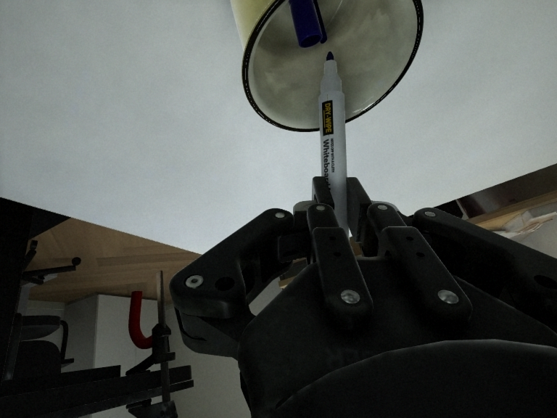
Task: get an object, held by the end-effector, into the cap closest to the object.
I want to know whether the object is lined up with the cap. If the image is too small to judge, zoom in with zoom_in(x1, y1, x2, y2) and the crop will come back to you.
zoom_in(270, 0, 380, 110)
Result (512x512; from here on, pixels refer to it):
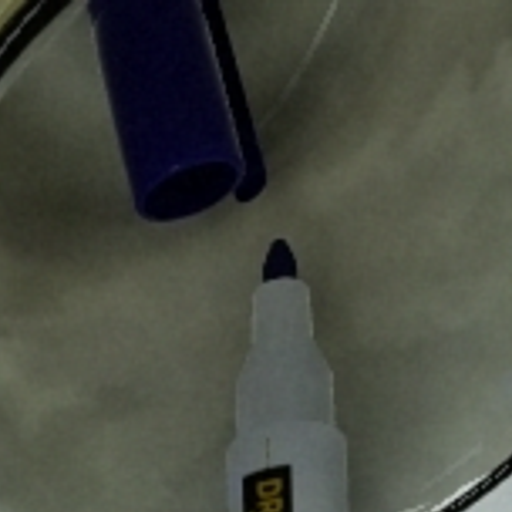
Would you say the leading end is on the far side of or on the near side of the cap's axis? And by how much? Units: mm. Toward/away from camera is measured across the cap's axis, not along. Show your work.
Leading end at (278, 239), cap at (190, 190)
Gap along the axis ≈ 13.3 mm
Pushed straight in, it lands at (253, 139)
Its miss has a component of 24.3 px to the near side
Scale that way ≈ 3.5 px/mm
Offset = 24.3 / 3.5 = 6.9 mm
So: 6.9 mm to the near side
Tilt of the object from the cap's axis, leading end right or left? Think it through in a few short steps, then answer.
Leading end at (278, 239)
30 mm back along its center line: (286, 460)
If it were straight, that would be at (336, 464)
The difference has a component of 47.6 px left
At about 7.99 px/mm, that's 47.6 / 7.99 = 6.0 mm
Its back end leans asin(6.0 / 30) = 12° that way, so its leading end points right
So: Right
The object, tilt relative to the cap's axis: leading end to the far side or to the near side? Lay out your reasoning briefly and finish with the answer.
If it were straight, the object would be seen about 68° from end-on
It's seen about 57° from end-on
Its back end leans 68 - 57 = 11° to the near side, so its leading end points to the far side
So: Far side
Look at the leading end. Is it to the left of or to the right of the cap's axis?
Right
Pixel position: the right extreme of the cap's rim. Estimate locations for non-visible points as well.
(237, 171)
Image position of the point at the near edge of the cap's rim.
(183, 169)
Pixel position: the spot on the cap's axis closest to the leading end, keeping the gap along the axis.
(214, 286)
